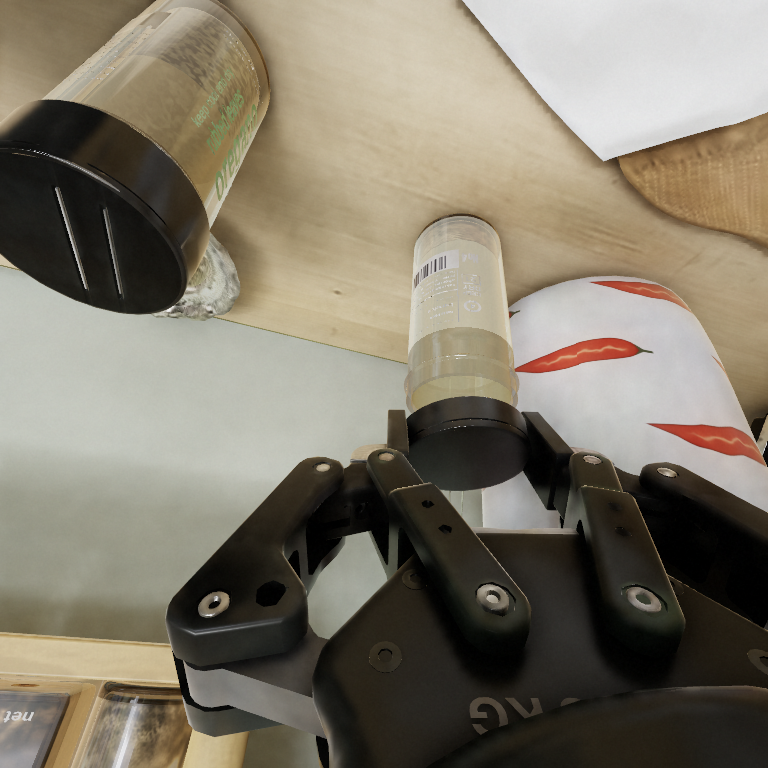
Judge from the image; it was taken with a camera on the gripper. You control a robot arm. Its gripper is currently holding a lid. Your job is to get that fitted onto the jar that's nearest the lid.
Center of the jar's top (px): (460, 403)
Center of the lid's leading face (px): (461, 434)
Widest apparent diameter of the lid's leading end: 127 px
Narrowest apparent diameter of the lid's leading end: 69 px
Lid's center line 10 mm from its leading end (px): (464, 456)
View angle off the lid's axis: 57.3°
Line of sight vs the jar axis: 59.8°
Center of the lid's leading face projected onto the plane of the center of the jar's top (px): (460, 407)
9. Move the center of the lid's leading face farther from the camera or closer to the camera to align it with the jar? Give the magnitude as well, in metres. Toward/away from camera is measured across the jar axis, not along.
Closer, 0.0034 m
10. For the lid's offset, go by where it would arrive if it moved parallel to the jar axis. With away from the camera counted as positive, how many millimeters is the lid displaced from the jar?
3.4 mm
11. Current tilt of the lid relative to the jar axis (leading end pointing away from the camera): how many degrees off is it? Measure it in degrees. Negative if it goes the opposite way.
+7.0
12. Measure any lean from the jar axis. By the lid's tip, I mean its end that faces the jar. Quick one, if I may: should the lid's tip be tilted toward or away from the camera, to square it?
Toward
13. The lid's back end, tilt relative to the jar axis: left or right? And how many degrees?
Right, 5.4°
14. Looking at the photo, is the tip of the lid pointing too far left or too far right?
It's pointing too far left.
